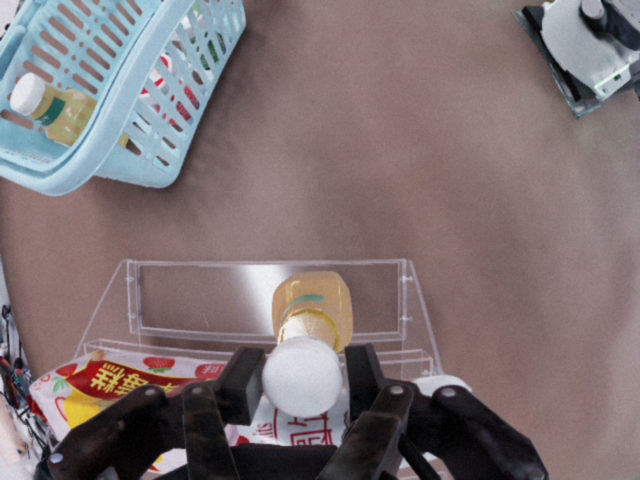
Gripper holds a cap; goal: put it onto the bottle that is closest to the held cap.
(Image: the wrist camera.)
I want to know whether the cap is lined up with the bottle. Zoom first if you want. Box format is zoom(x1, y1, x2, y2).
zoom(220, 300, 400, 480)
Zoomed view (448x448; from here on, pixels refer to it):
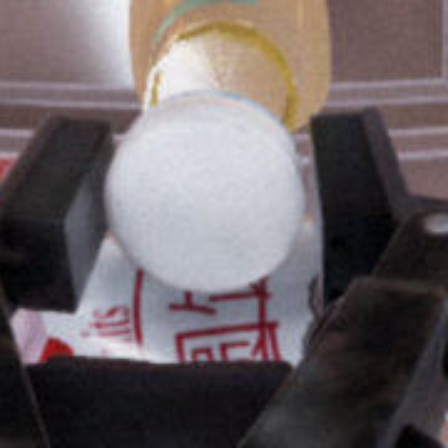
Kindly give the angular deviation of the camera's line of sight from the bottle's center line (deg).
16.1
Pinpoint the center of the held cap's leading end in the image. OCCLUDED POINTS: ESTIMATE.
(209, 177)
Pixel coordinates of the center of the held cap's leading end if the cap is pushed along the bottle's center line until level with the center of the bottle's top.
(211, 165)
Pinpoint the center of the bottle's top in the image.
(220, 105)
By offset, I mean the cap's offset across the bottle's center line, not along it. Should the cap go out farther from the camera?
No
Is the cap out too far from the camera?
Yes
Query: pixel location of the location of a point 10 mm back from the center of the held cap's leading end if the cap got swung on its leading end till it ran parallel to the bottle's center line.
(206, 195)
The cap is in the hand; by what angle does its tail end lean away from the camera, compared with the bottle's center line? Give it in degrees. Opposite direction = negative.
-0.6
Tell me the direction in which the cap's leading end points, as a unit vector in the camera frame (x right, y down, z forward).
[0.02, 0.06, 1.00]
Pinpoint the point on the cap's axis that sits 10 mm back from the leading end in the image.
(205, 195)
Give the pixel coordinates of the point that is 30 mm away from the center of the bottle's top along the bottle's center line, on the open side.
(212, 151)
